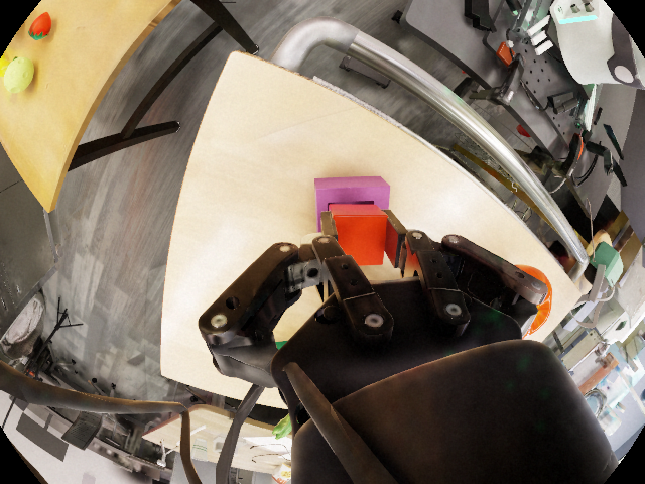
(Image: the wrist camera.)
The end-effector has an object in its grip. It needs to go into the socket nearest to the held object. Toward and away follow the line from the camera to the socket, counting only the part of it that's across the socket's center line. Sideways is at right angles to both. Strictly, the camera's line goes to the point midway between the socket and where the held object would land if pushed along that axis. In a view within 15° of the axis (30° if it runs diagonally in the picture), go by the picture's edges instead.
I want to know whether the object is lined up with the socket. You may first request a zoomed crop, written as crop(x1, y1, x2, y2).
crop(300, 150, 410, 260)
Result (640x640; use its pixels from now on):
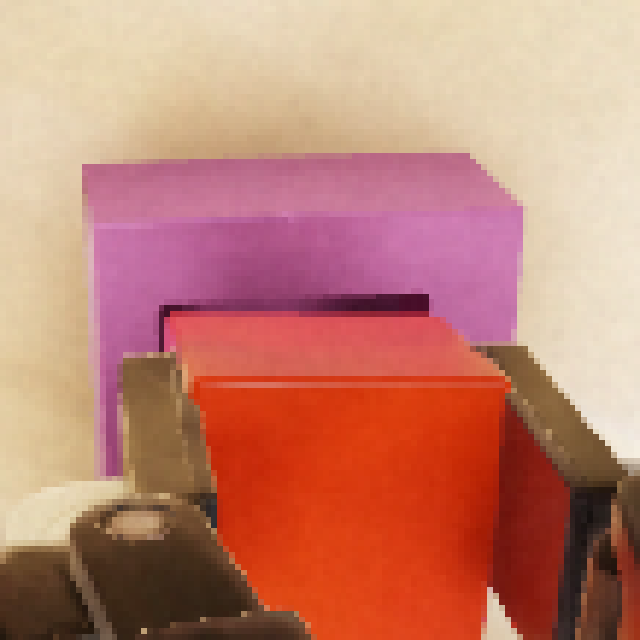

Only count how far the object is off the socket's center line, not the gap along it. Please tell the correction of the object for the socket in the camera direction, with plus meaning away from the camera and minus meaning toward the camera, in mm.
+2.4 mm

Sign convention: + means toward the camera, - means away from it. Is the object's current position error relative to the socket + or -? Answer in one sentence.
The error is +.

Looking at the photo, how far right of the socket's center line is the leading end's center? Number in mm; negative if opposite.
-0.3

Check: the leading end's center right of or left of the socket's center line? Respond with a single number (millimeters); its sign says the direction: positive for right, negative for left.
-0.3

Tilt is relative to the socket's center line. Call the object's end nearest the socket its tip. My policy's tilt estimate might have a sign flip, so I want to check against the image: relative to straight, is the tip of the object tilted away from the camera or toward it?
The tip is tilted away from the camera.

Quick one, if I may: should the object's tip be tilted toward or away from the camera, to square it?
Toward

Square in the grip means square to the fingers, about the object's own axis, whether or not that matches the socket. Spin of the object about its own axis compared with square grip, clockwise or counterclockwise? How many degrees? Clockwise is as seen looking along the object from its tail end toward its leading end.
clockwise, 2°

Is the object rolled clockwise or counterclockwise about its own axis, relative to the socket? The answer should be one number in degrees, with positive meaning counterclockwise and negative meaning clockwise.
-3

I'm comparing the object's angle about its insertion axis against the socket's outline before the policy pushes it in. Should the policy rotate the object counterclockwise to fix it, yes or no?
Yes.
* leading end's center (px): (300, 448)
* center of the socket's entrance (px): (293, 423)
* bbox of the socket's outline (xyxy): [156, 292, 430, 548]
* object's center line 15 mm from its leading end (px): (324, 492)
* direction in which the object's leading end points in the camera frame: [-0.07, -0.38, 0.92]
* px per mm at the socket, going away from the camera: 7.1
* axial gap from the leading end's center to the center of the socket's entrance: 11.0 mm
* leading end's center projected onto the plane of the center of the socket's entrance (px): (284, 408)
